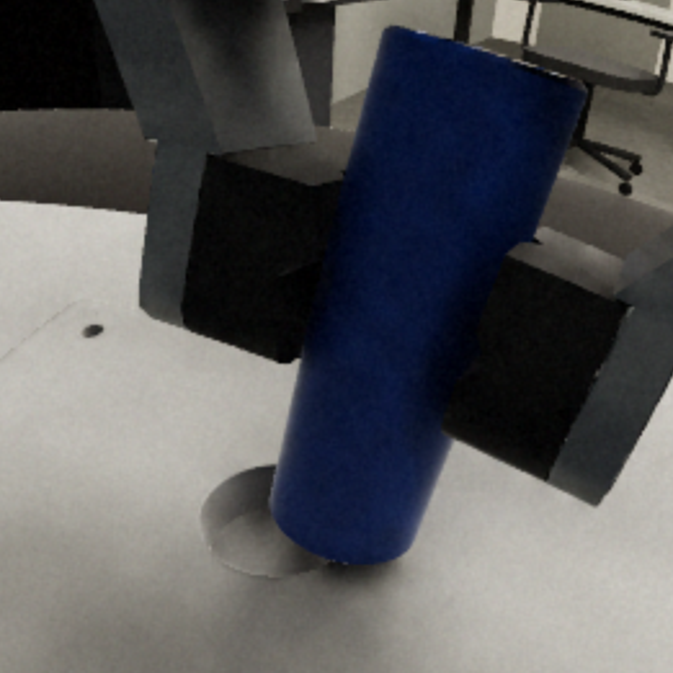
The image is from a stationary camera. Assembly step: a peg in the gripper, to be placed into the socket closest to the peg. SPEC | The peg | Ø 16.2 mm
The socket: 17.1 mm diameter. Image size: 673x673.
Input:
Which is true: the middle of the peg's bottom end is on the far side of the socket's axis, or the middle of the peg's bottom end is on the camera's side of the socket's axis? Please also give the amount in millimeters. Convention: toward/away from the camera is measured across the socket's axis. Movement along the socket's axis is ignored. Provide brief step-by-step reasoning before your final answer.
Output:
Lower end at (343, 515), socket at (277, 515)
Gap along the axis ≈ 2.1 mm
Pushed straight in, it lands at (342, 528)
Its miss has a component of 11.3 px towards the camera
Scale that way ≈ 6.51 px/mm
Offset = 11.3 / 6.51 = 1.7 mm
Final answer: 1.7 mm to the camera's side
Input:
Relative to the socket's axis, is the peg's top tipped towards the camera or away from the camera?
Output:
away
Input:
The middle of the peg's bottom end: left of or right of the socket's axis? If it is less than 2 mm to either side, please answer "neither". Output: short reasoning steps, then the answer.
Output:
Lower end at (343, 515), socket at (277, 515)
Gap along the axis ≈ 2.1 mm
Pushed straight in, it lands at (342, 528)
Its miss has a component of 65.7 px right
Scale that way ≈ 9.07 px/mm
Offset = 65.7 / 9.07 = 7.2 mm
Final answer: right
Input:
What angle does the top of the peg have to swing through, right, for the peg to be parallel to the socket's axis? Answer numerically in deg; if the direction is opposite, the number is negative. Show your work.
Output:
Lower end at (343, 515)
30 mm back along its center line: (423, 256)
If it were straight, that would be at (361, 261)
The difference has a component of 65.3 px right
At about 12.05 px/mm, that's 65.3 / 12.05 = 5.4 mm
Its top leans asin(5.4 / 30) = 10° that way, so its lower end points left
Final answer: -10
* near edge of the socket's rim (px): (273, 575)
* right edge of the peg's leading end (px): (415, 527)
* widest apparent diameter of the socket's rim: 155 px
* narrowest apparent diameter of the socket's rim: 109 px
